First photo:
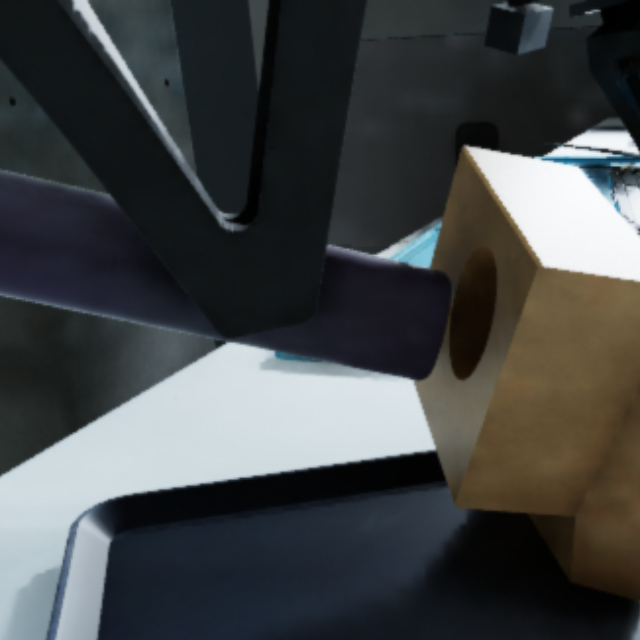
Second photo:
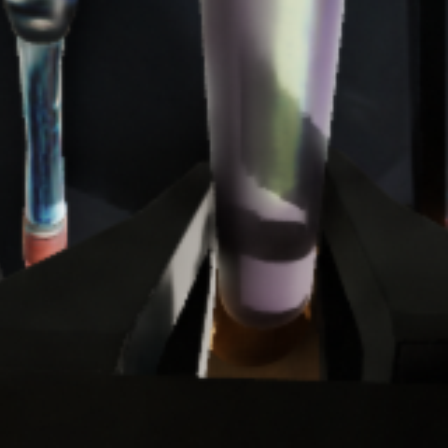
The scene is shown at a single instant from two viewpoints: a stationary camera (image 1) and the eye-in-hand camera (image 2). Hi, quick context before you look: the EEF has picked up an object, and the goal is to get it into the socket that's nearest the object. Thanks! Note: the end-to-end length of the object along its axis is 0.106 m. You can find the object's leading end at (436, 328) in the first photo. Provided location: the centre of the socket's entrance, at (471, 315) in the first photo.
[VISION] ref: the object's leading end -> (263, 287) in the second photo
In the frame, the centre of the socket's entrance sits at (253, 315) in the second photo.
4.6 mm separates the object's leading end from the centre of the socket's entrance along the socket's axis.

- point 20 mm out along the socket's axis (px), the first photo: (349, 299)
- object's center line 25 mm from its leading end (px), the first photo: (283, 296)
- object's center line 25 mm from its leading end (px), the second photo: (265, 219)
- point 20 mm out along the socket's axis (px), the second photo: (240, 260)
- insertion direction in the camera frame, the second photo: [0.07, 0.54, 0.84]
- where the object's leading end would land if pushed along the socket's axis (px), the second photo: (266, 299)
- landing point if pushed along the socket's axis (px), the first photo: (463, 332)

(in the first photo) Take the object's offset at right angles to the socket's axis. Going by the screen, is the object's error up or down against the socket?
The error is down on the screen.

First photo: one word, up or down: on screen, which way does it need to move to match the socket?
up

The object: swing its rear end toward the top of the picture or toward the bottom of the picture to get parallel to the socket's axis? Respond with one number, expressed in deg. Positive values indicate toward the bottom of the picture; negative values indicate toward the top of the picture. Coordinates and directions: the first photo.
4

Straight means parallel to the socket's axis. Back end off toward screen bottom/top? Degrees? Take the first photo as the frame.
Toward screen top, 4°

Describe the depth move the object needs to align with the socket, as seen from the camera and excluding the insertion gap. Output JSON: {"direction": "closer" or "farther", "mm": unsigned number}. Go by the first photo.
{"direction": "closer", "mm": 3}

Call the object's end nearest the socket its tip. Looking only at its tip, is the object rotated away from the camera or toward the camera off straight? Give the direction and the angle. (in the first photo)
Toward the camera, 6°

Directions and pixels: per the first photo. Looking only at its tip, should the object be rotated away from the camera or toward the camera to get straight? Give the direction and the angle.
Away from the camera, 6°
